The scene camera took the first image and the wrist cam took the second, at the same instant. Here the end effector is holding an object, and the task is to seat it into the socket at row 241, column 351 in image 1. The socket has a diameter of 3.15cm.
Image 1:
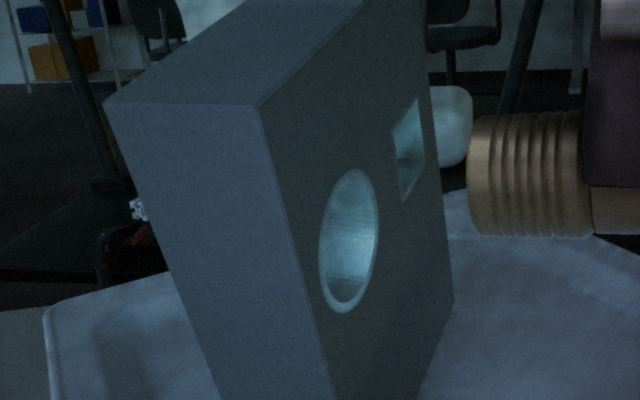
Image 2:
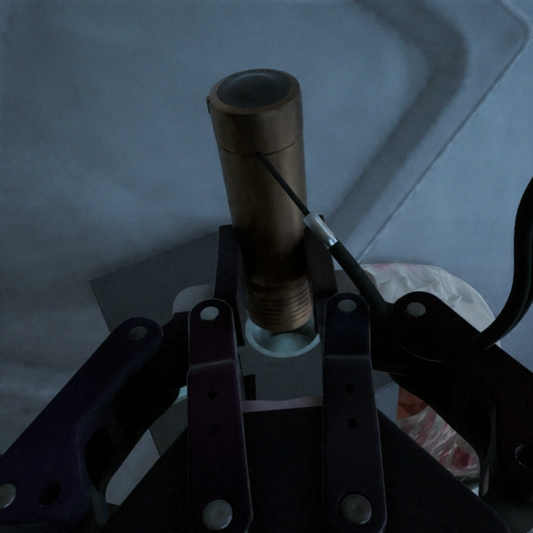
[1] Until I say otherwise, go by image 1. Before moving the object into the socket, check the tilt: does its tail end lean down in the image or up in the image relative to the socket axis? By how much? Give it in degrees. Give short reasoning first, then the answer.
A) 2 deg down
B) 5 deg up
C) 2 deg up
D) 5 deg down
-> Leading end at (481,176)
20 mm back along its center line: (574,174)
If it were straight, that would be at (574,182)
The difference has a component of 7.9 px up in the image
At about 4.64 px/mm, that's 7.9 / 4.64 = 1.7 mm
Its tail end leans asin(1.7 / 20) = 5° that way, so its leading end points down in the image
Answer: B
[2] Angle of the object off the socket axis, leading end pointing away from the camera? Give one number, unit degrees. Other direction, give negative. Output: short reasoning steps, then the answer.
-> If it were straight, the object would be seen about 77° from end-on
It's seen about 76° from end-on
Its tail end leans 77 - 76 = 1° towards the camera, so its leading end points away from the camera
Answer: 1
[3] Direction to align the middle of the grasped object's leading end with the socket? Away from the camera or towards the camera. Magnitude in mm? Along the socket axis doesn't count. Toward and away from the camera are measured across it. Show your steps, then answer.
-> Image 1: leading end at (481,176), socket at (351,241)
Image 2: leading end at (280,304), socket at (284,326)
Let g be the gap along the axis, d the offset away from image 1's camera, and s the offset downward in image 1
s ≈ -18.2 mm
In image 1 it looks 28.0 mm out along the axis: 0.92 g + 0.4 d + 0.02 s = 28.0
In image 2 it looks -0.6 mm across the axis (right is positive): -0.98 d + 0.22 s = -0.6
Solving: g = 32.3 mm, d = -3.5 mm
Answer: away, 3.5 mm
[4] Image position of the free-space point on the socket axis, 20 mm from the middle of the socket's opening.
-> (426,249)
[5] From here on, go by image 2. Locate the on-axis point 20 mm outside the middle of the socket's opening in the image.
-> (281,294)
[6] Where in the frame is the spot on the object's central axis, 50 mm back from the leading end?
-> (268,206)
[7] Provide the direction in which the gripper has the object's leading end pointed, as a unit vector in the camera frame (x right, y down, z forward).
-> [0.10, 0.69, 0.72]
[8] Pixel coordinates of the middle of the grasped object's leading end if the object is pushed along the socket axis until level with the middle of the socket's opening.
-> (287,357)
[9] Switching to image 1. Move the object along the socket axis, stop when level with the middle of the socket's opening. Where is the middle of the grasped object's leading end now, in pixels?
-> (352,168)
